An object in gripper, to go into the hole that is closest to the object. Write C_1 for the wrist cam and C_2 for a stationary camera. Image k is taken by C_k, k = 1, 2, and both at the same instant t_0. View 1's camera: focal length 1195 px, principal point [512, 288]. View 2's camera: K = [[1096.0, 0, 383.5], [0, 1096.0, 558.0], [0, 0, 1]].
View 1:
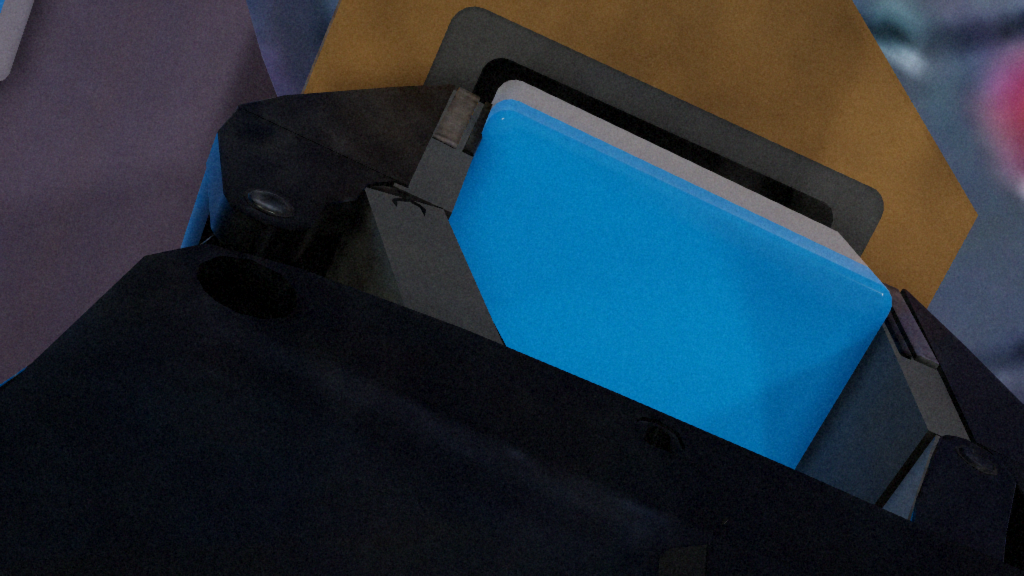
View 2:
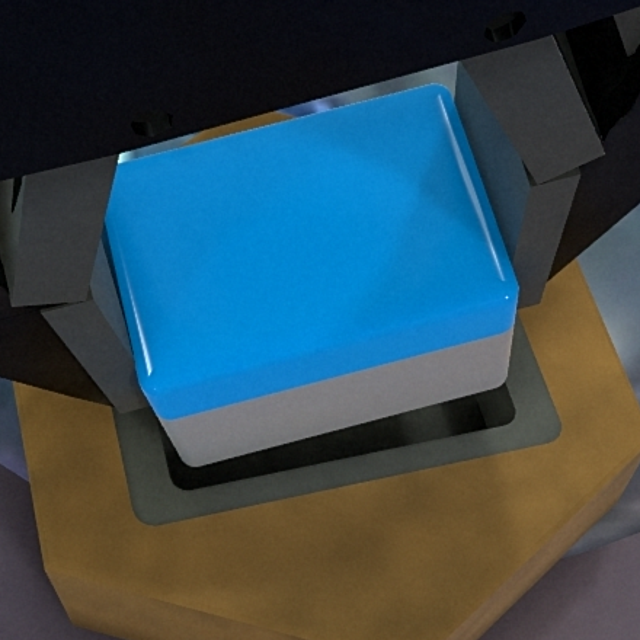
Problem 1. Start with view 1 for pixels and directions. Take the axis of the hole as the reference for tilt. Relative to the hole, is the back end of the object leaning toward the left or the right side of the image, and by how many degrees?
Toward the left side, 10 degrees
